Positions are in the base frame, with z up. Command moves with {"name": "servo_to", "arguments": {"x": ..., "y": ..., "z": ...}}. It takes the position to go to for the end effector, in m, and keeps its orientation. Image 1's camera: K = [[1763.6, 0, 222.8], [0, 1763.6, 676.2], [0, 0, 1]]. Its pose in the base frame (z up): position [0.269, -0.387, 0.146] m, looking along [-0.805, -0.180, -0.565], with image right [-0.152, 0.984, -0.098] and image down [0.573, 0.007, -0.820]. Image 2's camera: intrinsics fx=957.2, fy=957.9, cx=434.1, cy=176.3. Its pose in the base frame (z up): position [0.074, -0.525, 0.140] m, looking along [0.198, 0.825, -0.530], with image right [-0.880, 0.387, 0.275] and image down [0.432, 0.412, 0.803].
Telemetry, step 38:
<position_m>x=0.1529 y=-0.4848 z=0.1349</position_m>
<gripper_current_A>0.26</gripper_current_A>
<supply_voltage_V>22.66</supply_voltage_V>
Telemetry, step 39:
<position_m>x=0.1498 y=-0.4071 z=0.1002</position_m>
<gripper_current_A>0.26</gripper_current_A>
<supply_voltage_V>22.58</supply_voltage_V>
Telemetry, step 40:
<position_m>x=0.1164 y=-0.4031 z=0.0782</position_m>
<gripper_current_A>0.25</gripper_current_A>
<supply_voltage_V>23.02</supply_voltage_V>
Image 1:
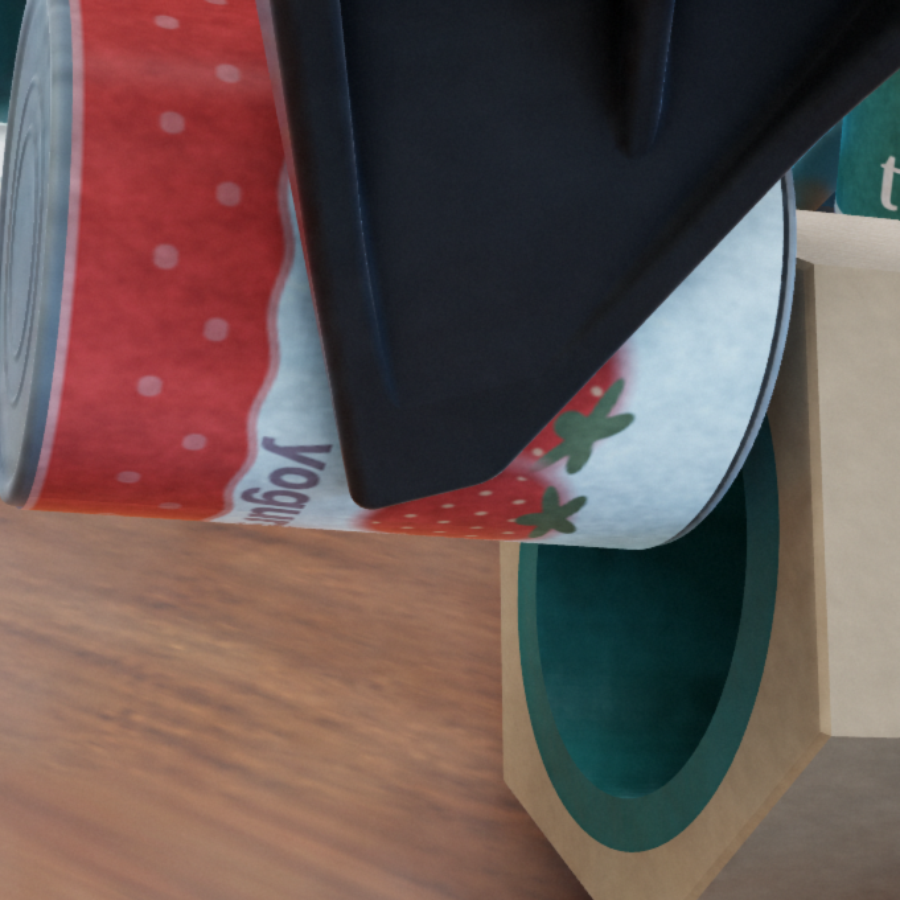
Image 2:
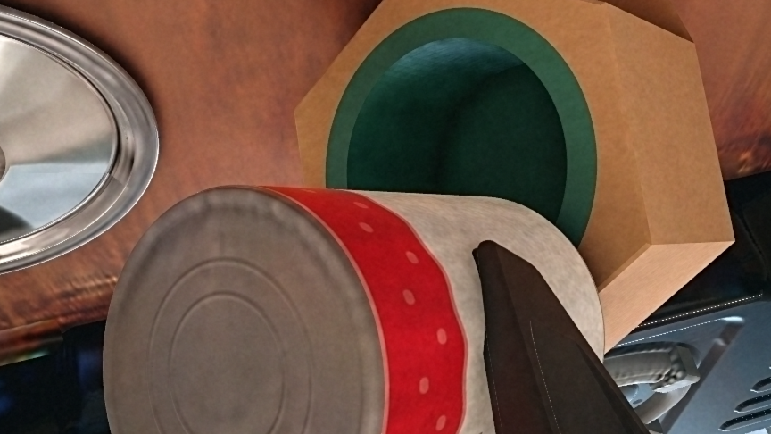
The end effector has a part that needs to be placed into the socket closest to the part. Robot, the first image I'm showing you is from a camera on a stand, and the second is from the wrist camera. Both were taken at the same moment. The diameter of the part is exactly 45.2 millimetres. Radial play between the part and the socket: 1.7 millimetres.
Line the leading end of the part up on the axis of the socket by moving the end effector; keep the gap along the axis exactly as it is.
{"name": "servo_to", "arguments": {"x": 0.1144, "y": -0.4117, "z": 0.0490}}
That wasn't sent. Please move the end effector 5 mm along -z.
{"name": "servo_to", "arguments": {"x": 0.1164, "y": -0.4031, "z": 0.0732}}
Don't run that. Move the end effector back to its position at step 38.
{"name": "servo_to", "arguments": {"x": 0.1529, "y": -0.4848, "z": 0.1349}}
